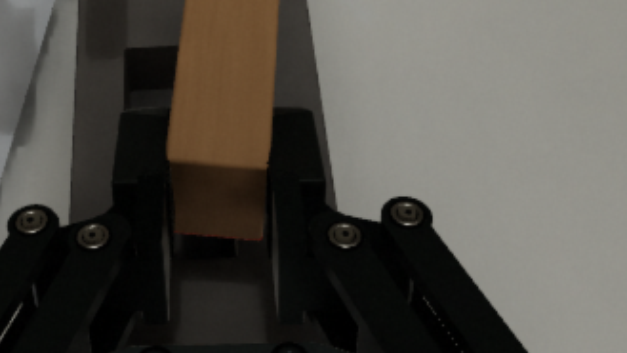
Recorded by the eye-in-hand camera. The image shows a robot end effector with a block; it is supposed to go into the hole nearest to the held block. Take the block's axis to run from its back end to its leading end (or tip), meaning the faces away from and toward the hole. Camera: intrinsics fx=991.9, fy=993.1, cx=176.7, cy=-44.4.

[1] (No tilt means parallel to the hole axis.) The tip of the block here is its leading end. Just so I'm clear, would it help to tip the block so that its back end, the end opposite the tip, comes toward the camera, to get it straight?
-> No

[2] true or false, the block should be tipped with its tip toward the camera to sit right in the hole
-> true

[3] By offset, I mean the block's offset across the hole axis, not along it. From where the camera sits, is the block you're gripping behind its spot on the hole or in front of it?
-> In front

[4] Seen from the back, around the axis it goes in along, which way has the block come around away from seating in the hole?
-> Clockwise

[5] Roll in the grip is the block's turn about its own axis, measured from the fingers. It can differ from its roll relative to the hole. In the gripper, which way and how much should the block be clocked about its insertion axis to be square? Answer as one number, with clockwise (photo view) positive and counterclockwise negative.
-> -6°

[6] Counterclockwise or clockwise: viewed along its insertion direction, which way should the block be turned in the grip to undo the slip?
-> It should be turned counterclockwise in the grip.

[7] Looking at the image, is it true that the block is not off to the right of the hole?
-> No

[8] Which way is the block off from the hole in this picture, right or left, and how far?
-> Right, 10 mm

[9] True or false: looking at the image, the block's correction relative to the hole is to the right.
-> False
